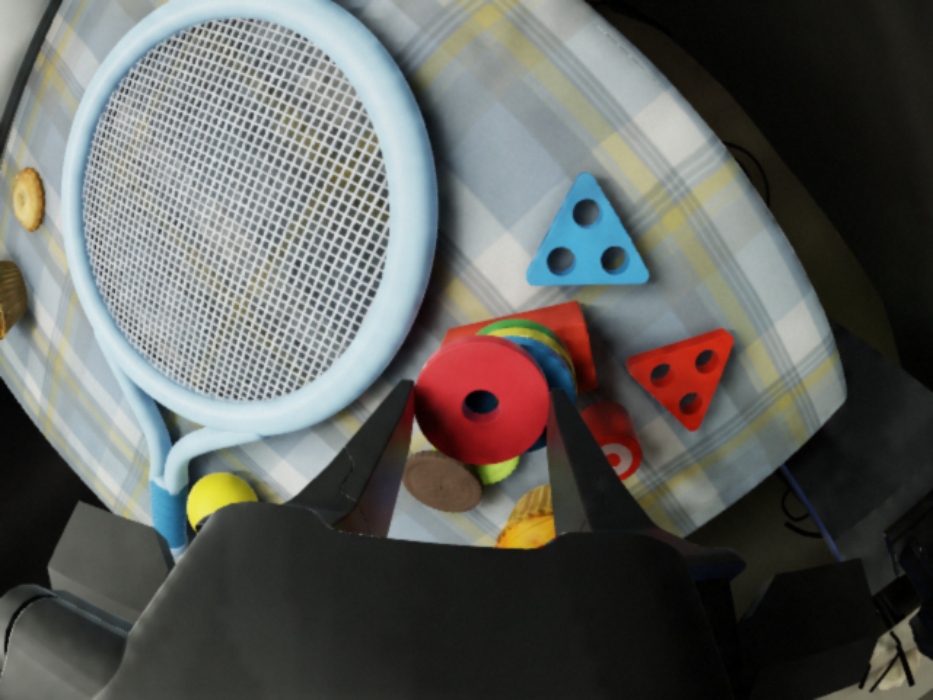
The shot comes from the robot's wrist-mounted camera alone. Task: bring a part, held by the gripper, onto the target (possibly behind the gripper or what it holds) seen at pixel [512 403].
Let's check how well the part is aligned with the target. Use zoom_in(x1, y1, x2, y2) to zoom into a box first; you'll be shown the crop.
zoom_in(330, 190, 670, 530)
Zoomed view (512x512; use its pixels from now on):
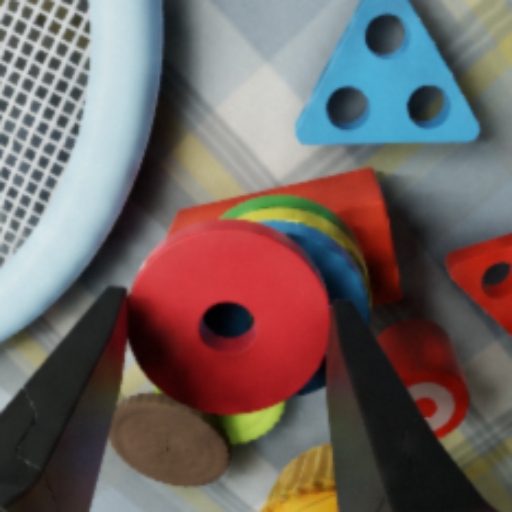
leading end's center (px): (229, 312)
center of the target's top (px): (274, 321)
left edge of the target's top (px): (178, 309)
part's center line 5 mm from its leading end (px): (228, 322)
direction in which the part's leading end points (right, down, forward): [0.07, -0.33, 0.94]
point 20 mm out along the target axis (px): (270, 370)
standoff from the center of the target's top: 0.0040 m
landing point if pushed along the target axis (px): (230, 304)
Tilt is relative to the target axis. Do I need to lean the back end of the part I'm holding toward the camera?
No.
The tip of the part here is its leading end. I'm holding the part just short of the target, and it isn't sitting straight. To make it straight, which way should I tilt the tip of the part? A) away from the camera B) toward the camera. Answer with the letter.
B
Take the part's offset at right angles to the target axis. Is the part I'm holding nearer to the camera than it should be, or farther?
It's nearer than it should be.
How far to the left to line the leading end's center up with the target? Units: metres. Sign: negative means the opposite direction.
-0.0103
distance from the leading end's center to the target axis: 0.0108 m
